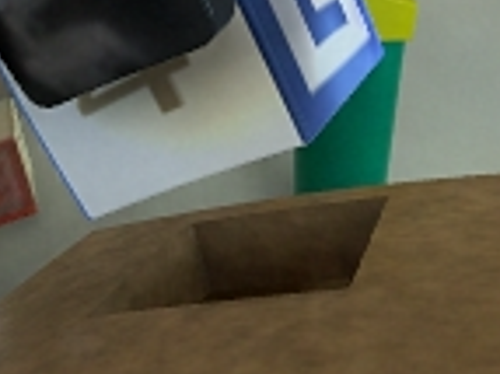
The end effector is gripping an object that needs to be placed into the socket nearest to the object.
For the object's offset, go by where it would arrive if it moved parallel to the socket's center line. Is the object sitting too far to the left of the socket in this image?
No
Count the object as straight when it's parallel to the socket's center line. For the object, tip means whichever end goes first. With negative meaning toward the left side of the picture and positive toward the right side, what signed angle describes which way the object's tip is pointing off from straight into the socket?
+13°
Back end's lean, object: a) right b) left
b
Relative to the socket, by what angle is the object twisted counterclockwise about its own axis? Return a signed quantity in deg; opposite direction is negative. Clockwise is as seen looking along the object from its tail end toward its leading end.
-8
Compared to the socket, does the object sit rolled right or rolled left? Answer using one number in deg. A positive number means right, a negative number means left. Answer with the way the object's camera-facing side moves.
-8
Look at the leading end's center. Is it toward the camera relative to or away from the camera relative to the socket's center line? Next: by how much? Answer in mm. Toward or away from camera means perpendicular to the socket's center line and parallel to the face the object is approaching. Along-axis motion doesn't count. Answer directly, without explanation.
0.0 mm
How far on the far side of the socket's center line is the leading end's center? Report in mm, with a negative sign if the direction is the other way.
0.0
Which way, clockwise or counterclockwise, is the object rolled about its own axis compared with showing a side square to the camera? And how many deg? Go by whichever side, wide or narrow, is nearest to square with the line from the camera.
Clockwise, 31°
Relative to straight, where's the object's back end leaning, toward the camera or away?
It's leaning toward the camera.
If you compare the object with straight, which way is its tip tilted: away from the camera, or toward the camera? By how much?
Away from the camera, 5 degrees
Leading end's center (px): (243, 128)
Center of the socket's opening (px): (250, 247)
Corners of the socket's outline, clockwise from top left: (84, 318), (188, 223), (389, 195), (349, 288)
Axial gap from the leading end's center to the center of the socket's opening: 14.8 mm
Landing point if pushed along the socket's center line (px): (269, 242)
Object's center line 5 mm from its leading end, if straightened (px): (234, 88)
